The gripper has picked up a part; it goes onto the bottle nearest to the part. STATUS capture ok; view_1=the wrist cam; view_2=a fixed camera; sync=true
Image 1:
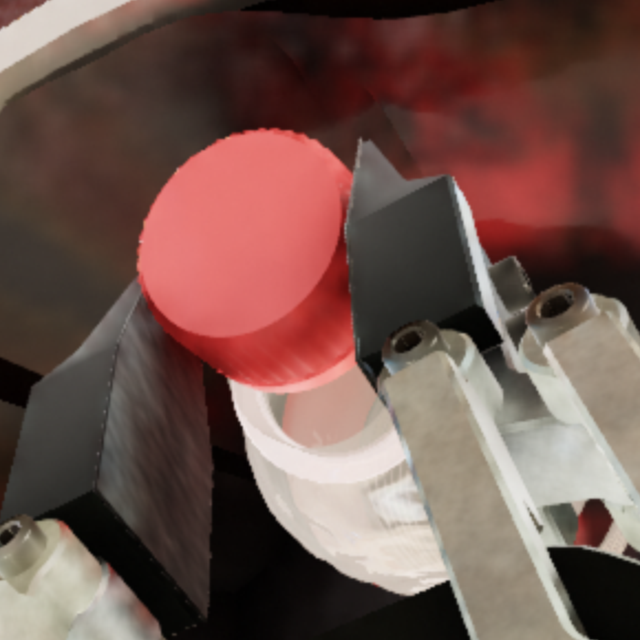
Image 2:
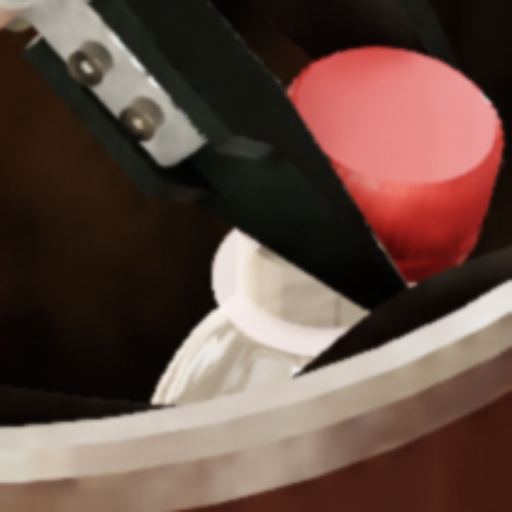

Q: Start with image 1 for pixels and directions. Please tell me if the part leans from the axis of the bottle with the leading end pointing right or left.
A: Right
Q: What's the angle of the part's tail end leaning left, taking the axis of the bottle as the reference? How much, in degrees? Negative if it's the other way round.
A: 5
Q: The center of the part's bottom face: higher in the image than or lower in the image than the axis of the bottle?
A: Higher
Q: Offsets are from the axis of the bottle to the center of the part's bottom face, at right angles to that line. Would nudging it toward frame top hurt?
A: Yes
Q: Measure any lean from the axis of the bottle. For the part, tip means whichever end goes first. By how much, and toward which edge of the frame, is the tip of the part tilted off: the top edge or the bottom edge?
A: 8° toward the bottom edge
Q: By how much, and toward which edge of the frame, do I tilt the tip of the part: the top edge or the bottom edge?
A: 8° toward the top edge
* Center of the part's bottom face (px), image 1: (294, 283)
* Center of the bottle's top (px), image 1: (334, 369)
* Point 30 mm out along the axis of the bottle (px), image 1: (264, 325)
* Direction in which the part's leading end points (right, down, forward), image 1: [0.42, 0.39, 0.82]
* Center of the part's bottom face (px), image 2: (371, 207)
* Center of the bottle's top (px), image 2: (325, 271)
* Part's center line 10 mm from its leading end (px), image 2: (385, 154)
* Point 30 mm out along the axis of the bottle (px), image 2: (330, 110)
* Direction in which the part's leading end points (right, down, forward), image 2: [-0.09, 0.69, 0.72]
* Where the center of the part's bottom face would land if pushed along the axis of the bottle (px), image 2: (367, 300)
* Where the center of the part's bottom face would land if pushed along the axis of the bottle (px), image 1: (332, 312)
